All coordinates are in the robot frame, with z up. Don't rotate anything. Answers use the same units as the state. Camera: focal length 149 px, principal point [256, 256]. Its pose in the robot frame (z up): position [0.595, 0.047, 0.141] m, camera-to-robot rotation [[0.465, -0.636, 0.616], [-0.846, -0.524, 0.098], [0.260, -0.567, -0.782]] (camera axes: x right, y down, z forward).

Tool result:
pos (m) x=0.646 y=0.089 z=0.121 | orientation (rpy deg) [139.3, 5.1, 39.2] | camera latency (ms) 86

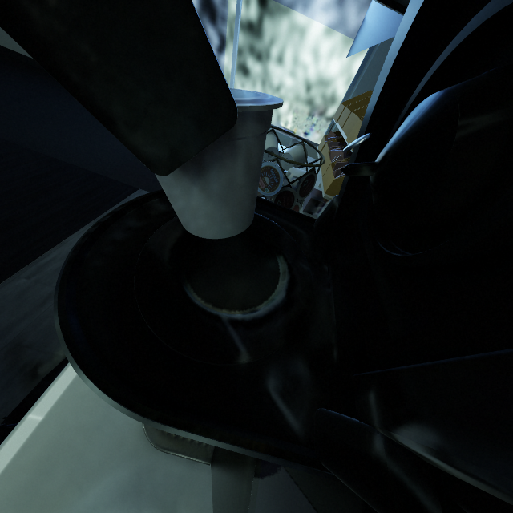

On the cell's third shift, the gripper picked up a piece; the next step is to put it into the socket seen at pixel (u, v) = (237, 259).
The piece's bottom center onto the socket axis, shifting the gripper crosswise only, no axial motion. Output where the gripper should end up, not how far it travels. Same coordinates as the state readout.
x=0.634 y=0.068 z=0.121
